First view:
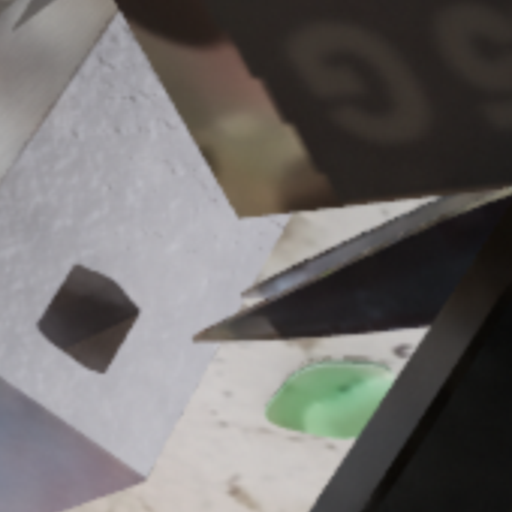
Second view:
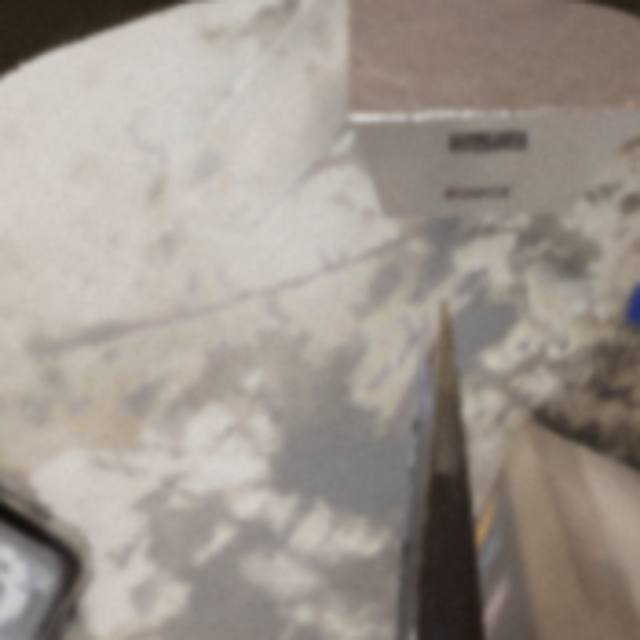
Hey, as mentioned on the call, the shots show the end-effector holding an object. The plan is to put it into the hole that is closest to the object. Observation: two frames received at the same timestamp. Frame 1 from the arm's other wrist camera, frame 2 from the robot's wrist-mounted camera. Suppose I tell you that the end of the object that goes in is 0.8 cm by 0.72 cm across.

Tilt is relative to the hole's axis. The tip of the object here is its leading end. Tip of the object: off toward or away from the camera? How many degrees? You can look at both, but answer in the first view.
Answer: Away, 7°

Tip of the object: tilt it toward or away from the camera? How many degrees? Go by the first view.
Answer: Toward, 7°

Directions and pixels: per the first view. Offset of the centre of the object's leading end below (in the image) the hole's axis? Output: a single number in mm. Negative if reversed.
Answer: 5.8

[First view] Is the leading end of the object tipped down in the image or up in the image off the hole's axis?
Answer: Up

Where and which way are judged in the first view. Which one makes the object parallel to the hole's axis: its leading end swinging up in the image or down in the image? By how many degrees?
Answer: 4 deg down

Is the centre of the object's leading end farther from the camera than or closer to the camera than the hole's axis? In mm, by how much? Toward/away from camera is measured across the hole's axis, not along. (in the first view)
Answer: 3.3 mm farther

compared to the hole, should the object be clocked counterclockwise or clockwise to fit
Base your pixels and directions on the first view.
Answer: counterclockwise
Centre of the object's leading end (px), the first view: (219, 316)
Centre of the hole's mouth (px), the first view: (90, 316)
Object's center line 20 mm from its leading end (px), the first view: (309, 294)
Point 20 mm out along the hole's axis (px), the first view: (180, 272)
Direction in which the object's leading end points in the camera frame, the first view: [-0.59, 0.25, 0.77]
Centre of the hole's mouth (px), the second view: (490, 142)
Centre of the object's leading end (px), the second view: (434, 306)
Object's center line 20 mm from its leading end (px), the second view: (437, 493)
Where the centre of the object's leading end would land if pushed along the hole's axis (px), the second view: (430, 144)
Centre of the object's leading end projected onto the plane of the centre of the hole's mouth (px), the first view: (138, 353)
